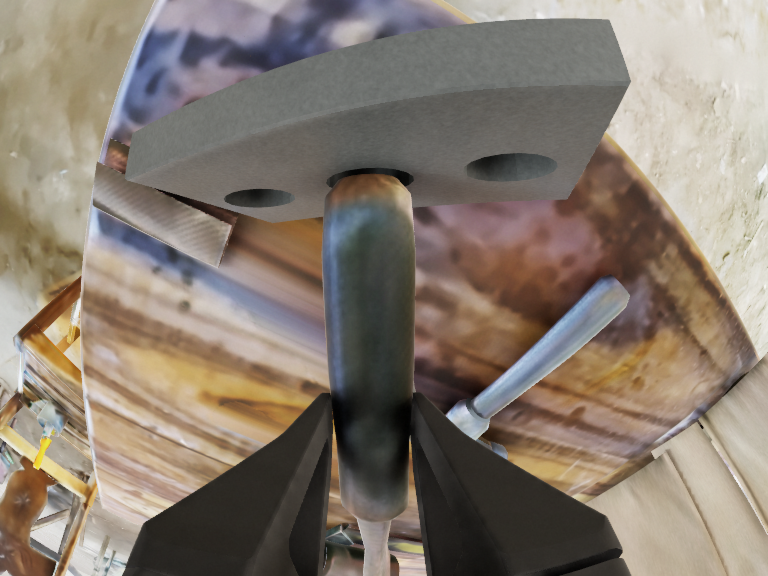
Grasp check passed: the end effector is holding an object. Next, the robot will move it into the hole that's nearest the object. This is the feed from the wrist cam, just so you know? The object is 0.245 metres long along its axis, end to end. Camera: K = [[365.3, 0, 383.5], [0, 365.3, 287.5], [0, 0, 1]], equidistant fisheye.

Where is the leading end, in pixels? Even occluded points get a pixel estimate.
(367, 181)

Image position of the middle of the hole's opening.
(369, 181)

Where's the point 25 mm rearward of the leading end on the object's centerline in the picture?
(368, 262)

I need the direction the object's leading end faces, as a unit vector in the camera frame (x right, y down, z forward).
[-0.02, -1.00, -0.02]

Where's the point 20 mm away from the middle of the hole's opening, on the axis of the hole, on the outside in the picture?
(370, 243)

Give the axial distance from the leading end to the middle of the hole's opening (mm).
1

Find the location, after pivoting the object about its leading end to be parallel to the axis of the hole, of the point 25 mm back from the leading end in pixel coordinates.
(367, 262)

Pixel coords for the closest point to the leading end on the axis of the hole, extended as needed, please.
(369, 184)

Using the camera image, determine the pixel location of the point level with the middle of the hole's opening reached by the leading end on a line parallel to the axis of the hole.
(367, 178)

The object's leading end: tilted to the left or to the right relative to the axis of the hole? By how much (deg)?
0 deg

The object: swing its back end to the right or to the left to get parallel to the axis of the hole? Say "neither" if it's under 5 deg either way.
neither

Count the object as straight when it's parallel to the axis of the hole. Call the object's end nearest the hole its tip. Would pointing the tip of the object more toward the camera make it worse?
Yes

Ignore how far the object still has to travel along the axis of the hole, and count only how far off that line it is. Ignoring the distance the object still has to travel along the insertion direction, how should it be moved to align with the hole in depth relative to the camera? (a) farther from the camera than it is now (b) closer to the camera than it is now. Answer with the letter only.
a

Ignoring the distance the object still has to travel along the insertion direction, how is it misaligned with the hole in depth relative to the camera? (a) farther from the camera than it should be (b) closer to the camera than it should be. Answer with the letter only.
b
